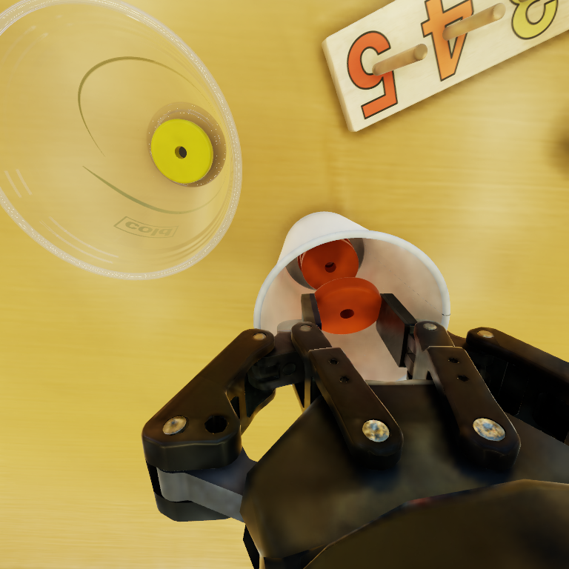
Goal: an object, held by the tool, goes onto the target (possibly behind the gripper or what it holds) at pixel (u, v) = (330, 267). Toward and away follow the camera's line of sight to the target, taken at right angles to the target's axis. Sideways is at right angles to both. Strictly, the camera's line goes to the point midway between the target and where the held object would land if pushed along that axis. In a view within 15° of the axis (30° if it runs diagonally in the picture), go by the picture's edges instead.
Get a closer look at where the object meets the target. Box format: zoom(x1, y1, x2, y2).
zoom(210, 230, 360, 380)
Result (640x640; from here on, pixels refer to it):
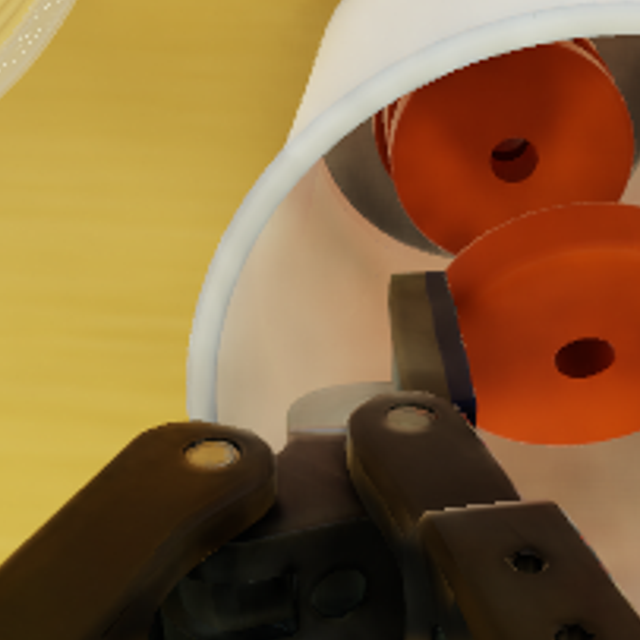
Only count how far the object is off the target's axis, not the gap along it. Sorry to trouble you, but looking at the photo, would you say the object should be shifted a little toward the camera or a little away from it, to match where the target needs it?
toward
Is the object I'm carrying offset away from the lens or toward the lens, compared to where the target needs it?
It's offset away from the lens.
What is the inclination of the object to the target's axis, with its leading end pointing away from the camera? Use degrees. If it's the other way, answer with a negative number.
-18.6
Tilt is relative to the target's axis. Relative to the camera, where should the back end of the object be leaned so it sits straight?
Toward the camera
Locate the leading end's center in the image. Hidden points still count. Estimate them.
(571, 304)
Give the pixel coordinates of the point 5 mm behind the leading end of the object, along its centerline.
(578, 333)
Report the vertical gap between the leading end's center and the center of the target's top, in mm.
41 mm
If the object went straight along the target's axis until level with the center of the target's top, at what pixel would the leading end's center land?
(522, 181)
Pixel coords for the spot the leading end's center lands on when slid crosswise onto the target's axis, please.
(562, 280)
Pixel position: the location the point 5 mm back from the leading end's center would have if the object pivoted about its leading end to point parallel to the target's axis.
(579, 322)
